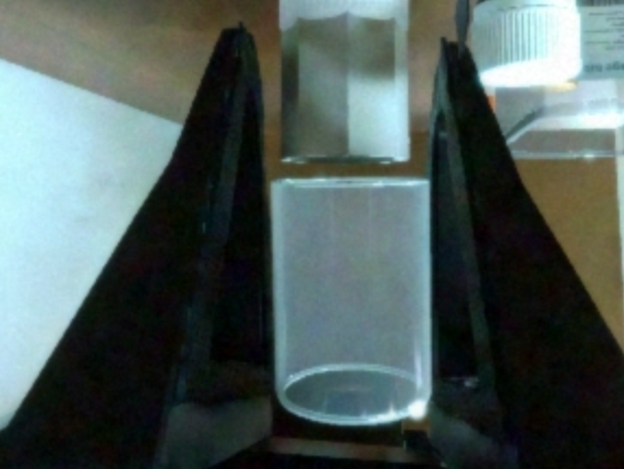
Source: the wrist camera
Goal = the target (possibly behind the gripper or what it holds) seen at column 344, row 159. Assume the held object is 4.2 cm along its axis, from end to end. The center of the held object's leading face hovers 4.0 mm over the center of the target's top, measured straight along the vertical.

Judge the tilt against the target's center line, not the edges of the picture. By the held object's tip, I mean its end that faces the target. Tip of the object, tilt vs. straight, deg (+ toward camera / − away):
4°

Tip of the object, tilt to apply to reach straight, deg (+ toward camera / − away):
-4°

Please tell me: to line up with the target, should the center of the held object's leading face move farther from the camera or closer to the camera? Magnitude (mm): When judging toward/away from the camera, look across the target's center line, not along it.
Hard to tell from this view: somewhere between 13 mm closer and 11 mm farther. I'd look again from closer, or from another side.
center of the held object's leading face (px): (349, 179)
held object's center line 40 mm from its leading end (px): (353, 384)
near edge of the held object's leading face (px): (350, 182)
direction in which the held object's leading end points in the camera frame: [-0.02, -1.00, 0.03]
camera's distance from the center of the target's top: 12.4 cm
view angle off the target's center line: 86°
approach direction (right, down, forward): [0.00, -1.00, 0.10]
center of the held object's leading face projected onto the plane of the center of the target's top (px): (349, 159)
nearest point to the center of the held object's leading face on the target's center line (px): (344, 180)
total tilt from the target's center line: 4°
